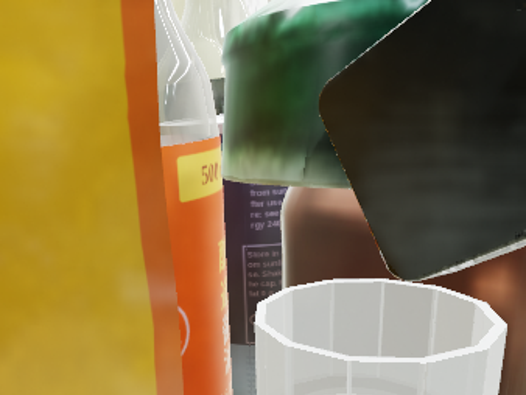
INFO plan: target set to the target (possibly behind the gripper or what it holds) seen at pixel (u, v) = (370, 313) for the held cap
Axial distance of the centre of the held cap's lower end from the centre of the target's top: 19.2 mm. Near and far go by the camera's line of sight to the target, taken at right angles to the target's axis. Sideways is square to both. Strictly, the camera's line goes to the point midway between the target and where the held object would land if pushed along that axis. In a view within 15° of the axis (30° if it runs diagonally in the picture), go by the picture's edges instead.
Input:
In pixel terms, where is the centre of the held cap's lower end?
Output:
(363, 183)

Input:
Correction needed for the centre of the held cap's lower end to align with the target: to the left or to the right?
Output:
right

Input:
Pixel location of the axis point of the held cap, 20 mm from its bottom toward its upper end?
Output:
(380, 25)

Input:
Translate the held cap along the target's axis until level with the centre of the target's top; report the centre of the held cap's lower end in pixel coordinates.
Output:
(358, 311)

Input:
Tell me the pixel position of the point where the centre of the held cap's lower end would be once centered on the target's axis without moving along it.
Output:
(376, 182)

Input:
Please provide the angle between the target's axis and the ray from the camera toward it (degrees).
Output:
68.9 deg

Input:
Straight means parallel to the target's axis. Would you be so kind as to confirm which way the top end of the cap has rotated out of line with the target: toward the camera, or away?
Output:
Away

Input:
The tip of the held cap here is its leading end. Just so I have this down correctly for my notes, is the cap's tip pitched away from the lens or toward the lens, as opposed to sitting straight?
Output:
Toward

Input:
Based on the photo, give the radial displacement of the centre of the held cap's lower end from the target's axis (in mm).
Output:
1.6 mm
